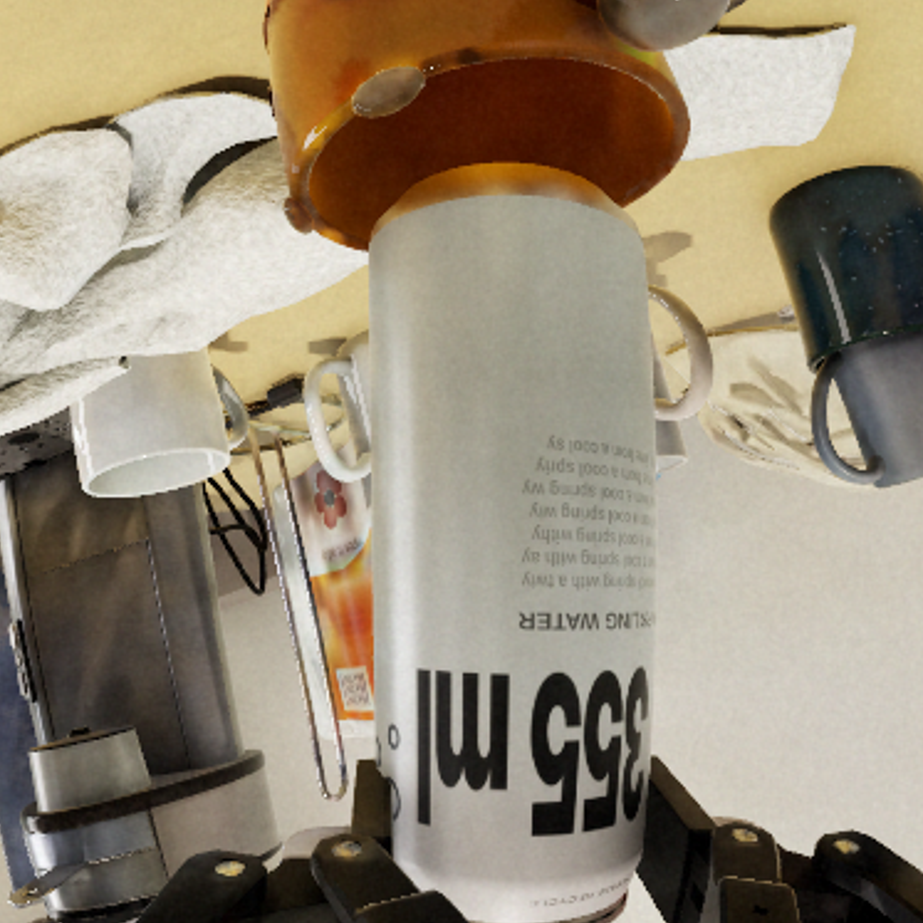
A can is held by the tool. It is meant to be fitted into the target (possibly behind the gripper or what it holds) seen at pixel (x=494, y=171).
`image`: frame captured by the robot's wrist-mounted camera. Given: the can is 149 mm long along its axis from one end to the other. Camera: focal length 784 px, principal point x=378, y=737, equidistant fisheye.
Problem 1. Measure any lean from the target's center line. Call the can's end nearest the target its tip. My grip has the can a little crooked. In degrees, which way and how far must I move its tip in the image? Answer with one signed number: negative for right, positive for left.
12°

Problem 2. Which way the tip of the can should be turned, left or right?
It should be turned to the left.

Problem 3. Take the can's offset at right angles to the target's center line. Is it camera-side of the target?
No.

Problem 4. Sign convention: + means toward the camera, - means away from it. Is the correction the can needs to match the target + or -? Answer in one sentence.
The correction is +.

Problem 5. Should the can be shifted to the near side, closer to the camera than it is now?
Yes
